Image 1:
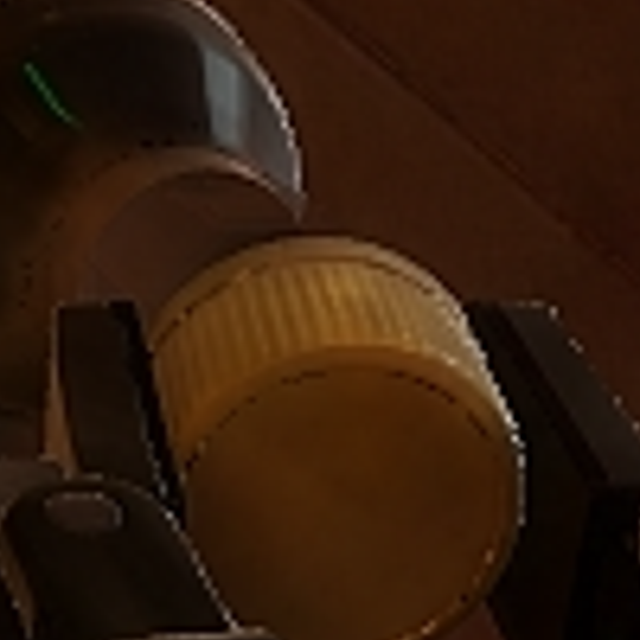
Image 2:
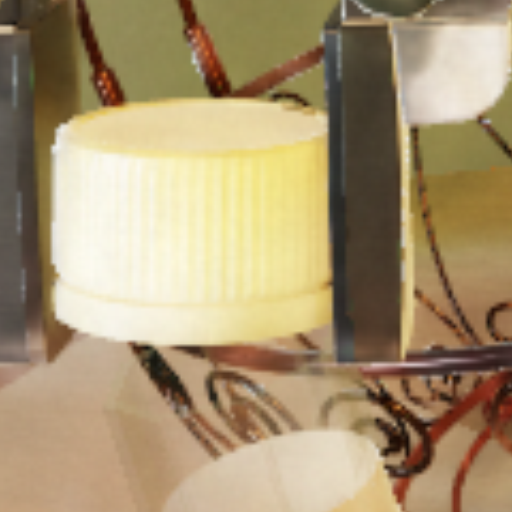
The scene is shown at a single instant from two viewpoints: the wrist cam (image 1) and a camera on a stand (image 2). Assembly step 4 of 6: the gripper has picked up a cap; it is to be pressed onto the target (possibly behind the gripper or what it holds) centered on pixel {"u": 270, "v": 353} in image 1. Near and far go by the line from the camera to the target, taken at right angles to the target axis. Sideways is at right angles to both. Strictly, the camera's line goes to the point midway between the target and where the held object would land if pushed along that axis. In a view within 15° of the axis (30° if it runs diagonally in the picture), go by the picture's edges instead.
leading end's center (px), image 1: (303, 408)
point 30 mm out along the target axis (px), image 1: (421, 475)
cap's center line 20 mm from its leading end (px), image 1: (339, 526)
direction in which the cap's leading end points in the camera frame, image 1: [0.04, -0.46, 0.89]
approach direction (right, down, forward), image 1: [-0.22, -0.33, 0.92]
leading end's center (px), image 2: (203, 302)
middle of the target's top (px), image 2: (222, 359)
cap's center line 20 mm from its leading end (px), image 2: (202, 124)
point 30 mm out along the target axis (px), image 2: (142, 108)
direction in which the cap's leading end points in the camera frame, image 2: [-0.01, 0.99, 0.14]
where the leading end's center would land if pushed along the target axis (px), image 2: (218, 348)
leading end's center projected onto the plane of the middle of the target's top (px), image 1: (278, 387)
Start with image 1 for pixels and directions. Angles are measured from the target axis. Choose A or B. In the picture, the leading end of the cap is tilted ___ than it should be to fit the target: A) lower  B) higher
B
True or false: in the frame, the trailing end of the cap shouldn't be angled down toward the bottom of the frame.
True
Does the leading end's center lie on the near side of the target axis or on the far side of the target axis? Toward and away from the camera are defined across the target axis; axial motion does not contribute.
far side
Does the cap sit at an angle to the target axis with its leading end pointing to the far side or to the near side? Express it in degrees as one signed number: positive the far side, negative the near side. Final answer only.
7
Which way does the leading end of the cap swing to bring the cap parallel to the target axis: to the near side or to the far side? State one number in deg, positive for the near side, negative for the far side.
7
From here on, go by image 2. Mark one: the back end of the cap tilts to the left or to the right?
right
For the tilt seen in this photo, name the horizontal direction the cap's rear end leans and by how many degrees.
Right, 17°
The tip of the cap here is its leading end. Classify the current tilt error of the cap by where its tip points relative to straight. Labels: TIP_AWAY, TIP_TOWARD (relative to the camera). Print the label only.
TIP_TOWARD
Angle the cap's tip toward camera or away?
away
